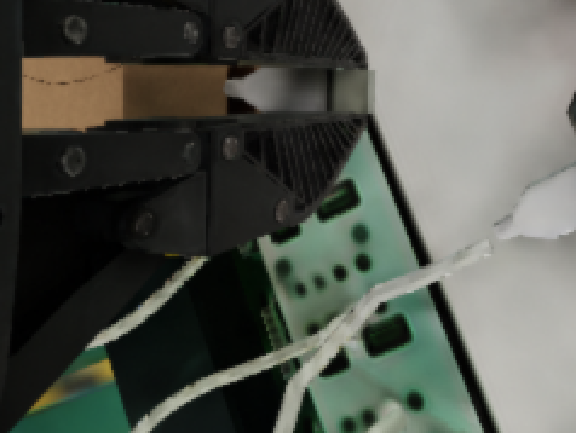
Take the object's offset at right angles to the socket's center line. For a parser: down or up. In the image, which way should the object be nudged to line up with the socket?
down
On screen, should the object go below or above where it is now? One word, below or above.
below
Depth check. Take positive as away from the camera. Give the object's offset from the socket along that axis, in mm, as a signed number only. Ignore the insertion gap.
-9.4
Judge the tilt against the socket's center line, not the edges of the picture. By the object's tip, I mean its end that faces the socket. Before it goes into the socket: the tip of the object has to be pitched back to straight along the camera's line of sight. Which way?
Away from the lens
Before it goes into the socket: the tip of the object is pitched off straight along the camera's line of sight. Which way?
Toward the lens
